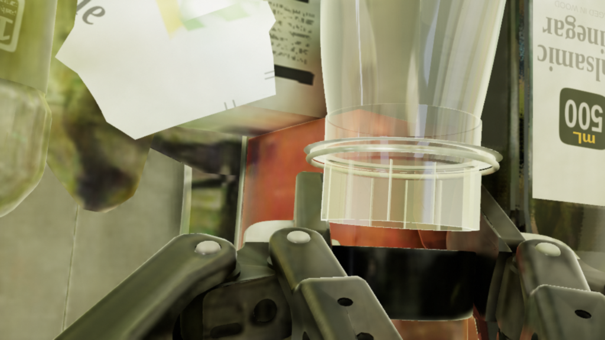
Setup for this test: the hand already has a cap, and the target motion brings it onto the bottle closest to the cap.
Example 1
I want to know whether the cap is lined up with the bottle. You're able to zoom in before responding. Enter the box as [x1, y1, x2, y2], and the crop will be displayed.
[270, 70, 540, 340]
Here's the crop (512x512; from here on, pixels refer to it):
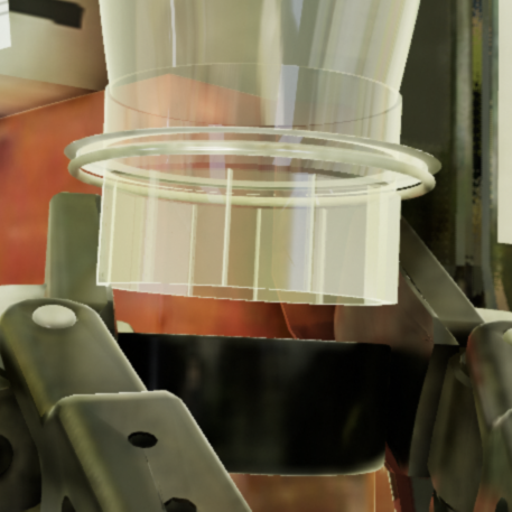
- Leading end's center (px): [234, 337]
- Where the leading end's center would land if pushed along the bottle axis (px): [236, 301]
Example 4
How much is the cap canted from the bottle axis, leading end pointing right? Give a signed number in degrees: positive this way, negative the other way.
-1
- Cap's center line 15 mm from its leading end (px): [231, 450]
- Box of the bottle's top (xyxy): [95, 282, 392, 305]
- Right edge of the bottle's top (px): [393, 304]
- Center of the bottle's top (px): [240, 294]
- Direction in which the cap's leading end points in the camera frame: [0.05, -0.99, 0.13]
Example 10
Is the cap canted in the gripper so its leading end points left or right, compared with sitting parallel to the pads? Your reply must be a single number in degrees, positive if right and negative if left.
0
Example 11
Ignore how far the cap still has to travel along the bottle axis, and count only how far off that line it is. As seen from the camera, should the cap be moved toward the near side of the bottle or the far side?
near
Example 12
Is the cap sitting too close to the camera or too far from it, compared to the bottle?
Too far
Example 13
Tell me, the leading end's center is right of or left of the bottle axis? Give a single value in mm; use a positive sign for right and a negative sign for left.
-0.5
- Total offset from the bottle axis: 21.3 mm
